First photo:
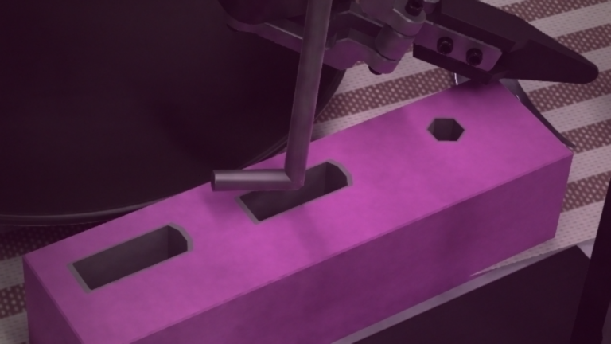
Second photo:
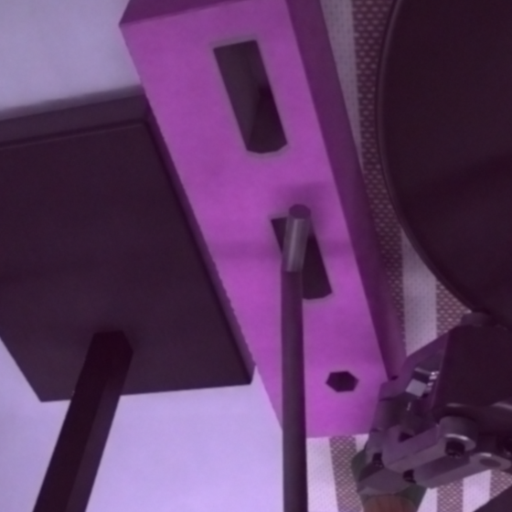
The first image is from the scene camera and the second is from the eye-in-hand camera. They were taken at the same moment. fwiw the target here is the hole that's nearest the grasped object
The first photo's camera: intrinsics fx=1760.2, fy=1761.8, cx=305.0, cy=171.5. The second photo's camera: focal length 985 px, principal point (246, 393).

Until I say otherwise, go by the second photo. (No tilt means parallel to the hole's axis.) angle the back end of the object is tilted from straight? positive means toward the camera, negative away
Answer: -6°
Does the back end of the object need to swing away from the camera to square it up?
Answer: No
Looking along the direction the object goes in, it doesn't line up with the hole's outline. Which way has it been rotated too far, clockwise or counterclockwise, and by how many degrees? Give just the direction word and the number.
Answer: clockwise 21
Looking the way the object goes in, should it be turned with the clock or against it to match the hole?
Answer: Against it
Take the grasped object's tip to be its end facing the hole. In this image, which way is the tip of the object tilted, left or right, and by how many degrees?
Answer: Left, 8 degrees
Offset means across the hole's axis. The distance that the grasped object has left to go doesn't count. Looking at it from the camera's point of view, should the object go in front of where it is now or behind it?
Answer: behind
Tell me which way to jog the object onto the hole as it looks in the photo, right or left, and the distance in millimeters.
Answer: Right, 3 millimeters
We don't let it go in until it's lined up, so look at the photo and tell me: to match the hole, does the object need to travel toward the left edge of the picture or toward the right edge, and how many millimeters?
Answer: Toward the right edge, 3 mm
